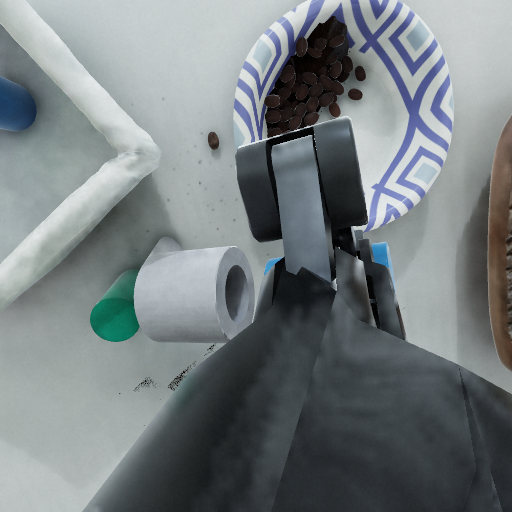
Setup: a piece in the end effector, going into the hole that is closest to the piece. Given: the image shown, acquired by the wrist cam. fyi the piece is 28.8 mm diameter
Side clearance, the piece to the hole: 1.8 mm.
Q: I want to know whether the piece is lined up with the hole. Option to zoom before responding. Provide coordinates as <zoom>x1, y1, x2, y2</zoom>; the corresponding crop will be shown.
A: <zoom>150, 170, 390, 410</zoom>
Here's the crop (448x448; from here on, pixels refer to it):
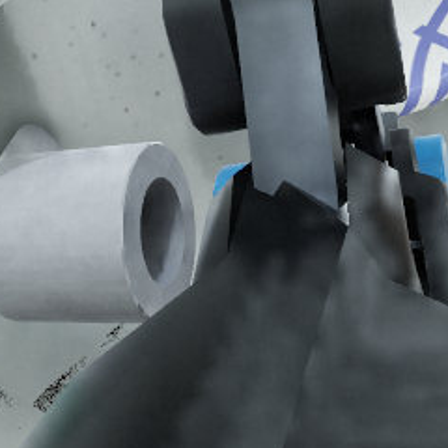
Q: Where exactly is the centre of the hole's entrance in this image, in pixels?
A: (164, 231)
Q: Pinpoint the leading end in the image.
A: (232, 213)
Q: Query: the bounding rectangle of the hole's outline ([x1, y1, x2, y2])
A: [140, 177, 184, 286]
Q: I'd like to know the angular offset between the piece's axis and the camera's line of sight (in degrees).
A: 68°
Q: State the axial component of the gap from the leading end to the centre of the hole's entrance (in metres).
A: 0.0206 m
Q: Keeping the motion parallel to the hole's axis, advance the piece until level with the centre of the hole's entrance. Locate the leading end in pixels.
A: (168, 217)
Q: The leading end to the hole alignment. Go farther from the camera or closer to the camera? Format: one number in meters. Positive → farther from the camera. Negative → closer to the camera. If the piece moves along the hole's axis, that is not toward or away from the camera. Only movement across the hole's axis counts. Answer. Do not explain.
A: -0.0039
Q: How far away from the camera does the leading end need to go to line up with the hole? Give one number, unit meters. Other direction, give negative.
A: -0.0039
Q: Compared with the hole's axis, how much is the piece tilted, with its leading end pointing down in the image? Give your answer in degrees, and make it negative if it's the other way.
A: 3
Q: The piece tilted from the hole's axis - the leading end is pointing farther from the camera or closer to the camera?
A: farther
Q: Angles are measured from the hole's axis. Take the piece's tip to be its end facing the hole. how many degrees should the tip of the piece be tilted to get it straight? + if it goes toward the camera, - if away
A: +5°
